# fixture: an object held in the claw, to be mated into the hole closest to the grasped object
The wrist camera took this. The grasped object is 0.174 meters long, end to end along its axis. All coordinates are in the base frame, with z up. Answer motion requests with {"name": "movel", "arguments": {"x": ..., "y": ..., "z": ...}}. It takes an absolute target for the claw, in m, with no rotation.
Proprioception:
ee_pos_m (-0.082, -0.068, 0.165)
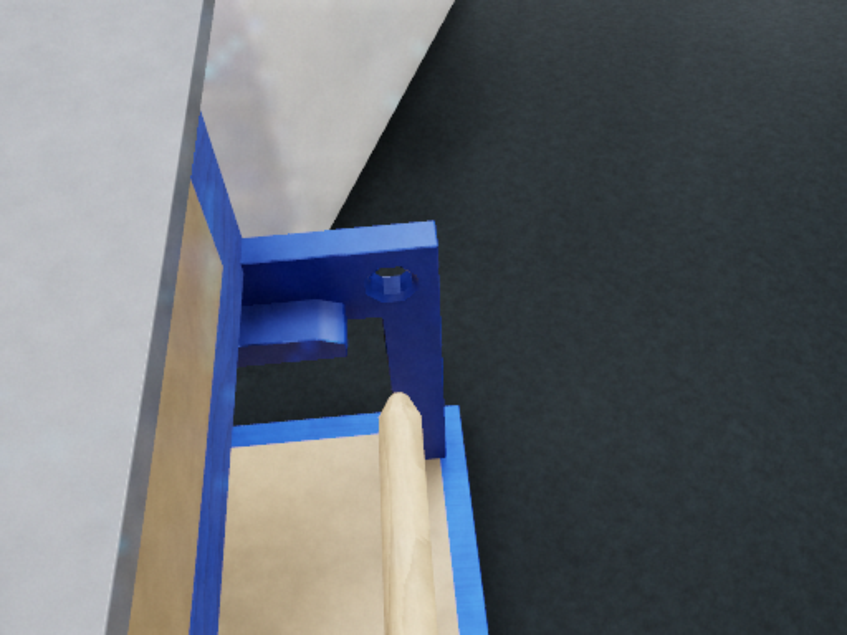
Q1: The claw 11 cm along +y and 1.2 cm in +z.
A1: {"name": "movel", "arguments": {"x": -0.082, "y": 0.042, "z": 0.177}}
